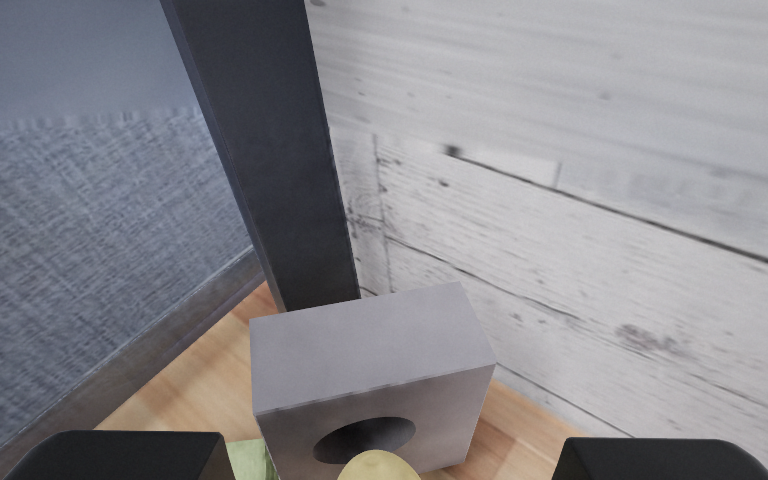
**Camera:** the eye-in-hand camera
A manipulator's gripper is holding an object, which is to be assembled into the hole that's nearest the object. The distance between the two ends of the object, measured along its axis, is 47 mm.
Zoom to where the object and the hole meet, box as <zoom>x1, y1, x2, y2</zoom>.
<zoom>260, 260, 480, 480</zoom>
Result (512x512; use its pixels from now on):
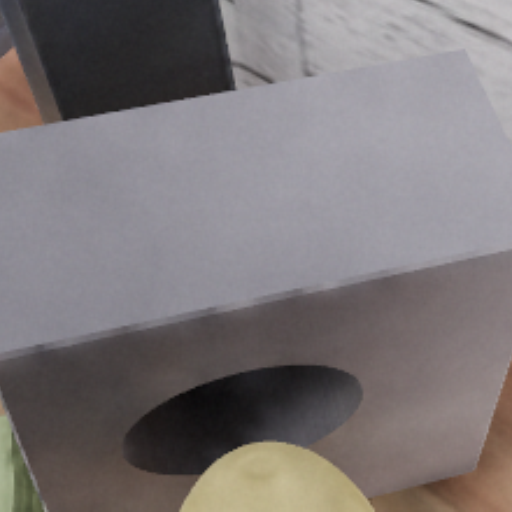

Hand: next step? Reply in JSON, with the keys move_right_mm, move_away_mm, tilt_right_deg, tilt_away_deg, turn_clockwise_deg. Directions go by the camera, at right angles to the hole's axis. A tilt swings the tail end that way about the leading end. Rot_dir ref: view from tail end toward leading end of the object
{"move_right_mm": 0.0, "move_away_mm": -4.0, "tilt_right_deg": -1, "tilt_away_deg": 3, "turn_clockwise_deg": 0}
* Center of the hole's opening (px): (244, 423)
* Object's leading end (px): (250, 450)
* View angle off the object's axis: 66°
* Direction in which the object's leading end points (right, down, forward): [-0.24, -0.63, 0.74]
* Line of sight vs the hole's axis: 67°
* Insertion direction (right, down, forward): [-0.23, -0.67, 0.70]
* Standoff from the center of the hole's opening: 2.5 mm
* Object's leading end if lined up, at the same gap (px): (248, 440)
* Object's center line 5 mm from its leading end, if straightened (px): (257, 485)
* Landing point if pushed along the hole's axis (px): (246, 434)
